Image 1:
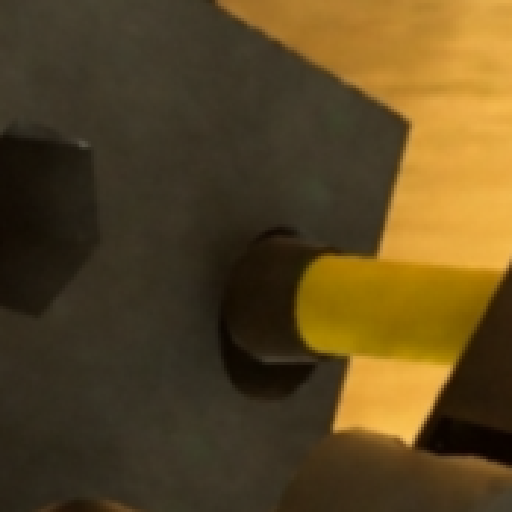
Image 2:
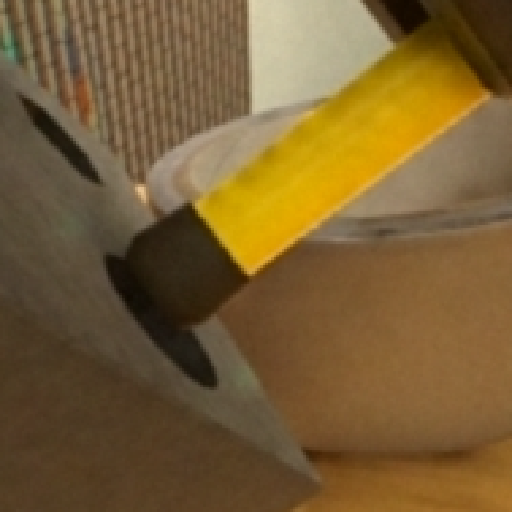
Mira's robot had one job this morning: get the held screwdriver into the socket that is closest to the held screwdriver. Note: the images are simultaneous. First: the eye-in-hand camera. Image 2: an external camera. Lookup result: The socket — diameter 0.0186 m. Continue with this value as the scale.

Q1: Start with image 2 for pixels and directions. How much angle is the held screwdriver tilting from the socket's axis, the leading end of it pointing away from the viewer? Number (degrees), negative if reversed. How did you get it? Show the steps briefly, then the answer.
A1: If it were straight, the held screwdriver would be seen about 79° from end-on
It's seen about 83° from end-on
Its back end leans 83 - 79 = 4° away from the viewer, so its leading end points toward the viewer
Final answer: -4
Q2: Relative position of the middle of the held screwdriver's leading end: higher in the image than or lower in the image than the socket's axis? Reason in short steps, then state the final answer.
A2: Leading end at (154, 291), socket at (162, 319)
Gap along the axis ≈ 0.6 mm
Pushed straight in, it lands at (150, 294)
Its miss has a component of 26.8 px toward the top of the picture
Scale that way ≈ 9.09 px/mm
Offset = 26.8 / 9.09 = 2.9 mm
Final answer: Higher
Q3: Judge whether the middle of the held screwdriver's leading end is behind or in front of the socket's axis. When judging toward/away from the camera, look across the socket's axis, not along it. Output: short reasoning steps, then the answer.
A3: Image 2: leading end at (154, 291), socket at (162, 319)
Image 1: leading end at (258, 297), socket at (278, 313)
Let g be the gap along the axis, d the offset away from image 2's camera, and s the offset downward in image 2
s ≈ -3.0 mm
In image 2 it looks 1.3 mm out along the axis: 0.98 g + 0.21 d = 1.3
In image 1 it looks -1.2 mm across the axis (down is positive): -0.82 d - 0.57 s = -1.2
Solving: g = 0.6 mm, d = 3.5 mm
Final answer: Behind
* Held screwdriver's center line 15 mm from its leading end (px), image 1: (375, 308)
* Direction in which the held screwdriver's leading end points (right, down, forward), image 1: [-0.78, 0.04, 0.63]
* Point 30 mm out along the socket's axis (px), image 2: (422, 111)
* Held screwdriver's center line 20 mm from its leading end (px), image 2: (312, 170)
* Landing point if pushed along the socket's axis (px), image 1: (254, 296)
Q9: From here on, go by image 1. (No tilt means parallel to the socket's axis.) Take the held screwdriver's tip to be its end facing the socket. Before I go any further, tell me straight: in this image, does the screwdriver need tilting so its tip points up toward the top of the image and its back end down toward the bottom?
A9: Yes
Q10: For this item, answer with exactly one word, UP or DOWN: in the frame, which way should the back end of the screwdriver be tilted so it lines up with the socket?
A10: DOWN
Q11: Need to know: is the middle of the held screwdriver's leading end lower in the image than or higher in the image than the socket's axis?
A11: Higher
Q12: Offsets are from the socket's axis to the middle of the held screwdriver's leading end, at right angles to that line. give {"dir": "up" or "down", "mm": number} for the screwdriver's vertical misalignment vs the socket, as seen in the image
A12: {"dir": "up", "mm": 1.2}
